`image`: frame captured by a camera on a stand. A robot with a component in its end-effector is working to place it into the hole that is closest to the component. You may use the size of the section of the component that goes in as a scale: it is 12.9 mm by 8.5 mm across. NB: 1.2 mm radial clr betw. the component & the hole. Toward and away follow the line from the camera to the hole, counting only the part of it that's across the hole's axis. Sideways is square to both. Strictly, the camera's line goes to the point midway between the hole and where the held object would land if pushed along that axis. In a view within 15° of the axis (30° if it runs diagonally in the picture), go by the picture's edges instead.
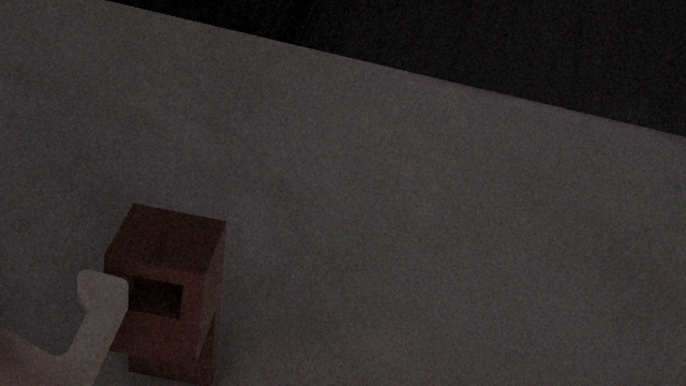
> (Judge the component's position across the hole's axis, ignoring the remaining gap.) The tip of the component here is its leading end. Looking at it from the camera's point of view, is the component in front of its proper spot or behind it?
front
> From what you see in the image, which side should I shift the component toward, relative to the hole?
The right
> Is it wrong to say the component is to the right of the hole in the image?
Yes
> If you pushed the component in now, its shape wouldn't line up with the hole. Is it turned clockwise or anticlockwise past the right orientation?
It's turned clockwise past it.
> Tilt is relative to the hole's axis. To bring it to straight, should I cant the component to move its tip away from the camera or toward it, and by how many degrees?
Tip away from the camera, 16°
